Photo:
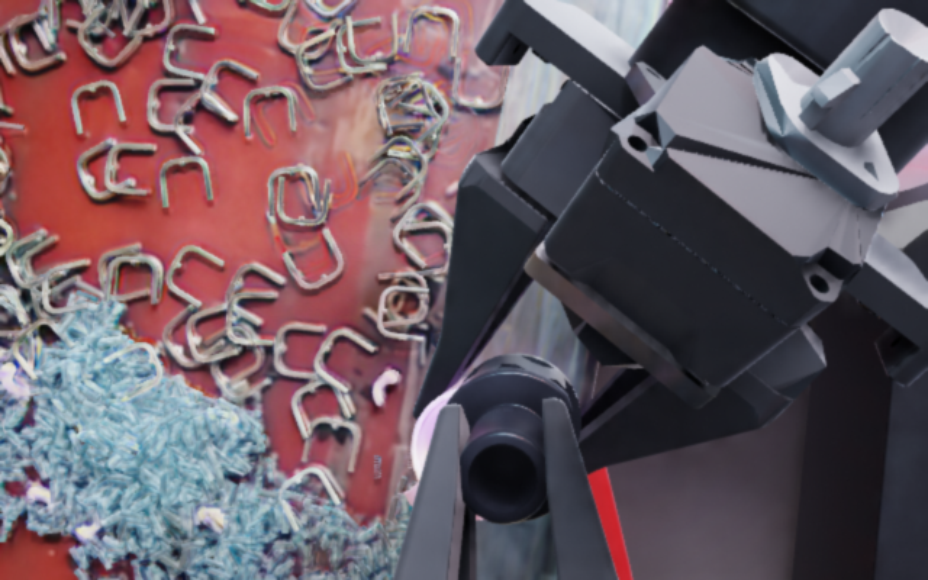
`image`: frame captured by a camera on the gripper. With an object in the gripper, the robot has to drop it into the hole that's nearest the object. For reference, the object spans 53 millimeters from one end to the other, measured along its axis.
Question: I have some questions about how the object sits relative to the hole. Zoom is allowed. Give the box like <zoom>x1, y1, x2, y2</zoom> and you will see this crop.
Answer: <zoom>390, 210, 760, 580</zoom>
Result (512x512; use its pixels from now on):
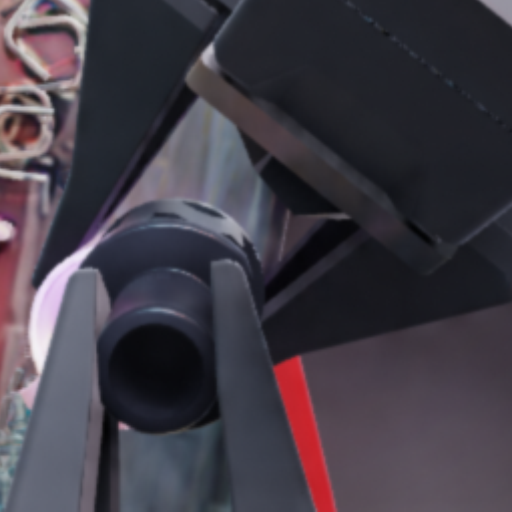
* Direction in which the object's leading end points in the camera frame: [0.11, -0.02, 0.99]
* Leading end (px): (175, 284)
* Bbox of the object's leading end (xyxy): [88, 197, 263, 371]
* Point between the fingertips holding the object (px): (158, 280)
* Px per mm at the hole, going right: 6.0
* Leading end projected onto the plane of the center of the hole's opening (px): (178, 276)
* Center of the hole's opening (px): (120, 335)
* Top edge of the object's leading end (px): (175, 197)
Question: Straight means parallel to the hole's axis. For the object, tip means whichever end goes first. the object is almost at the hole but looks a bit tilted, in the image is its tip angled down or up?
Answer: its tip is angled up.
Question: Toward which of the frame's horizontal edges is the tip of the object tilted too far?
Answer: Toward the top edge
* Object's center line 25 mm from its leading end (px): (167, 318)
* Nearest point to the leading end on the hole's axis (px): (113, 347)
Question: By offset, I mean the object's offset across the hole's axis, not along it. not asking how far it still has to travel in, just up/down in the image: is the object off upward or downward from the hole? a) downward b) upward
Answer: b
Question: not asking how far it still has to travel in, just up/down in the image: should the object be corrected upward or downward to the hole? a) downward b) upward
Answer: a
